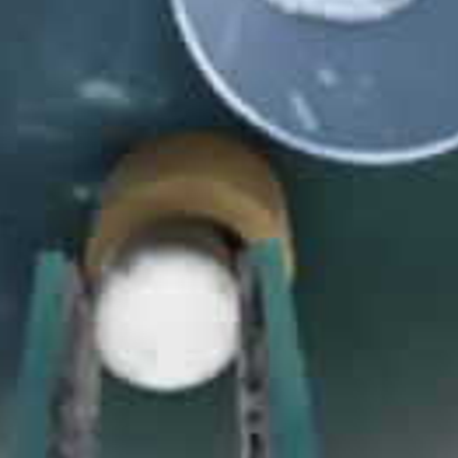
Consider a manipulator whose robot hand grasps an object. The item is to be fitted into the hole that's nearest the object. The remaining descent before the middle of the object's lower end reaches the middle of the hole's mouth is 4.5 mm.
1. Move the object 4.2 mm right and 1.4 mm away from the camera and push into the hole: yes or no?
No. Tilt the object's tail end 12.3° away from the camera, pivoting on its leading end. Then make that move, and guide it straight in.

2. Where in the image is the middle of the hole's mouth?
(188, 271)

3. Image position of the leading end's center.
(168, 276)

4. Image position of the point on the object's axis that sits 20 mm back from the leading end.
(165, 319)

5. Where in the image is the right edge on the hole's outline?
(254, 278)

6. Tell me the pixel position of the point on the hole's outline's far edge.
(181, 322)

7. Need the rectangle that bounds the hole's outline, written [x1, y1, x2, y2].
[121, 214, 254, 322]

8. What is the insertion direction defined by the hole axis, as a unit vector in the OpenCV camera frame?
[0.16, -0.50, 0.85]

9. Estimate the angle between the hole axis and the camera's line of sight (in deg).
35.6°

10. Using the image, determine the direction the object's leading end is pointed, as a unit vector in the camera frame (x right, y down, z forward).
[0.12, -0.31, 0.94]

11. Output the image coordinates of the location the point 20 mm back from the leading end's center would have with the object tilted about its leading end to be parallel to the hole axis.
(159, 337)

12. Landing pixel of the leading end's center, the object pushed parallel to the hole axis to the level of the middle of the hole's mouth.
(169, 264)

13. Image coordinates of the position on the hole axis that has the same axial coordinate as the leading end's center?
(186, 283)
